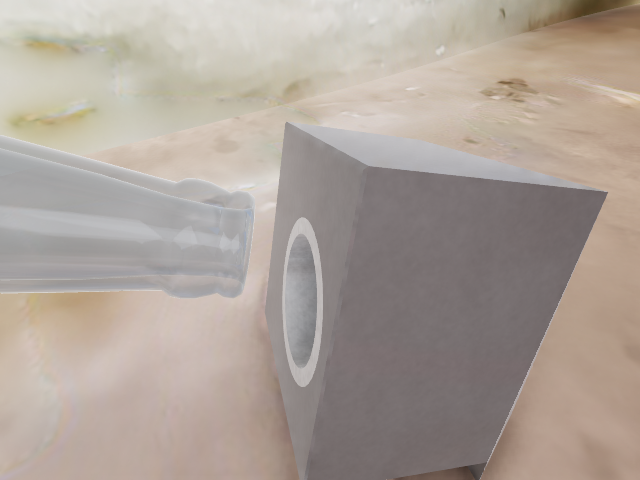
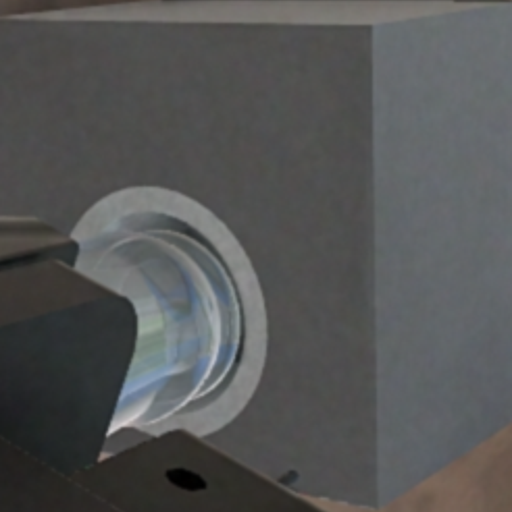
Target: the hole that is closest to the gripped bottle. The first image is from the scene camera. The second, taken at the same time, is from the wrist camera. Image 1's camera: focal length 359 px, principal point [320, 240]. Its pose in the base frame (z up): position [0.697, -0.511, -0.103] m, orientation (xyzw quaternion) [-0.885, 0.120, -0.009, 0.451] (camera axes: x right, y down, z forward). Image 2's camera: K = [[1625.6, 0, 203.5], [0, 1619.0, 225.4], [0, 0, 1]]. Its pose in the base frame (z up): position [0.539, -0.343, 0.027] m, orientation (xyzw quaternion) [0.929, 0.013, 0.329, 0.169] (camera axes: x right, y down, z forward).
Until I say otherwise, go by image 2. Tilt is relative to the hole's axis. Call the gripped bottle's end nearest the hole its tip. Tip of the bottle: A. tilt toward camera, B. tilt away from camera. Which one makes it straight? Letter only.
A
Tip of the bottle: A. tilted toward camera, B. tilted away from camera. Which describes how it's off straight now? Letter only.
B
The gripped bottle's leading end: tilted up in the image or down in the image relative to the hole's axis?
Down
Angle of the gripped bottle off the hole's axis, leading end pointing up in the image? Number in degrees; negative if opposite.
-3
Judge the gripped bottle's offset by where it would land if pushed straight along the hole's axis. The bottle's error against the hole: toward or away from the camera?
Toward
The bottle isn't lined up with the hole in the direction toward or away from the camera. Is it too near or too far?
Too near
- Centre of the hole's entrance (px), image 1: [298, 299]
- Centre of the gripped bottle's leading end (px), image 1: [248, 245]
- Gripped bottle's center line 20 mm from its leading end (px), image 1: [165, 235]
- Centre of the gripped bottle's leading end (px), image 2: [171, 314]
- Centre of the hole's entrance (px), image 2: [157, 314]
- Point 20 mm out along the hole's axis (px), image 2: [82, 341]
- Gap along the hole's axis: 13.7 mm
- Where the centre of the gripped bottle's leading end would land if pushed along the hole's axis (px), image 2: [221, 296]
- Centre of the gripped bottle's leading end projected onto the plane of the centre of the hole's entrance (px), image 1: [301, 247]
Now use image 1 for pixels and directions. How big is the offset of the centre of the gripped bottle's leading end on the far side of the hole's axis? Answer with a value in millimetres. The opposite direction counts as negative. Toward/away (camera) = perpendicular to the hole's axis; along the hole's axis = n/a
-2.0
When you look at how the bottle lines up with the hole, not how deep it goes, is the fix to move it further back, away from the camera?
Yes
